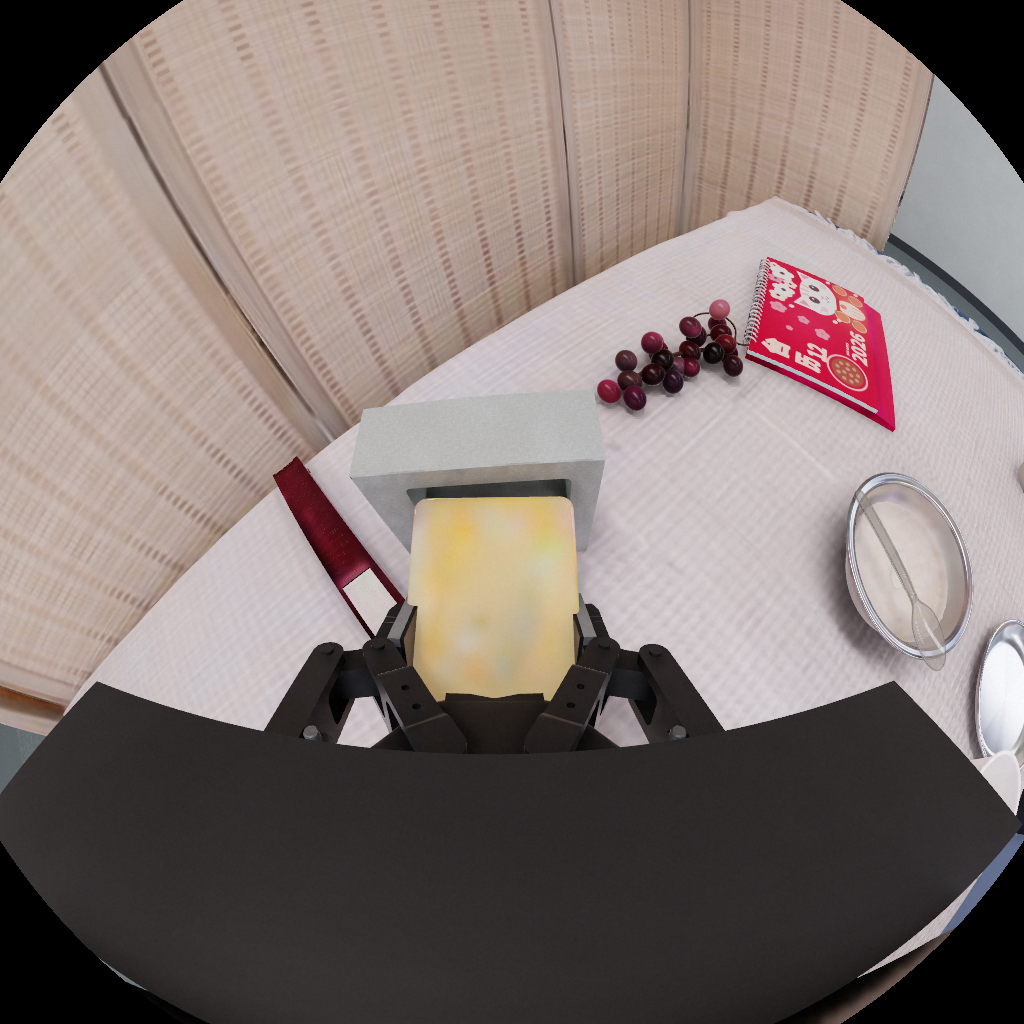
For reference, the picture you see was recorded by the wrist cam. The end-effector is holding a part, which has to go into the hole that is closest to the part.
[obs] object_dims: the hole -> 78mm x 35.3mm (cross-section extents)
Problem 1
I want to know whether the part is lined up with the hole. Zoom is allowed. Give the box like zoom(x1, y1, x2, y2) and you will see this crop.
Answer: zoom(330, 440, 700, 810)
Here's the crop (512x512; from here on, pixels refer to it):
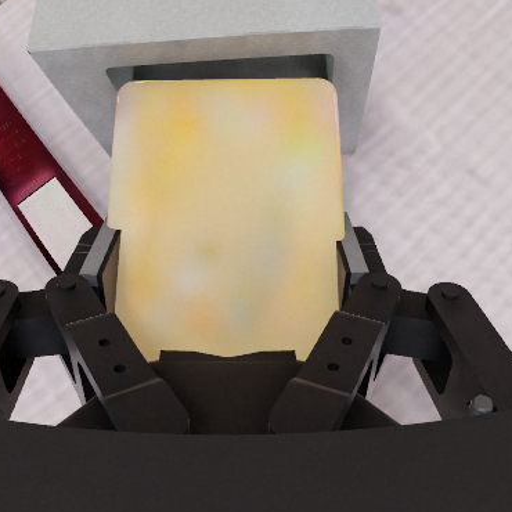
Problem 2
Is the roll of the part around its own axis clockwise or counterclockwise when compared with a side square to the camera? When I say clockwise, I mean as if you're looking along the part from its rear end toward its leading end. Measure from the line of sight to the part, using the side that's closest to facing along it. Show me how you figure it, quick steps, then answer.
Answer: Across its leading end, its midline runs from (127, 96) to (331, 93)
Square to the camera, that would run from (125, 94) to (330, 96)
So it's rolled about 4° counterclockwise
So: Counterclockwise
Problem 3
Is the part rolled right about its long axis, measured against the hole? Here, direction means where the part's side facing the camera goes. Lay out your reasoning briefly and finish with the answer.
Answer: Across its leading end, its midline runs from (127, 96) to (331, 93)
Matched to the hole, that would run from (128, 98) to (331, 91)
So it's rolled about 3° right
So: Yes
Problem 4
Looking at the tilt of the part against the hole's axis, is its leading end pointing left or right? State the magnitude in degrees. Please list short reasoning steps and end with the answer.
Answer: Leading end at (228, 95)
50 mm back along its center line: (226, 236)
If it were straight, that would be at (229, 234)
The difference has a component of 2.7 px left
At about 3.1 px/mm, that's 2.7 / 3.1 = 0.9 mm
Its rear end leans asin(0.9 / 50) = 1° that way, so its leading end points right
So: 1° right
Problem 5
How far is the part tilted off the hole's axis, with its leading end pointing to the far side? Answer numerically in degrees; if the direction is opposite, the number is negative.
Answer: -4
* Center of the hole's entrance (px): (222, 85)
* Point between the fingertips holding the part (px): (226, 237)
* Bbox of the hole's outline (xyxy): [102, 52, 334, 112]
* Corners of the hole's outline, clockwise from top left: (102, 68), (334, 52), (330, 101), (129, 112)
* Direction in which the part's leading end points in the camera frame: [0.00, -0.92, 0.39]
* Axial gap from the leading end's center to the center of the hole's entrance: 3.6 mm
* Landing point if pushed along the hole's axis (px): (228, 86)
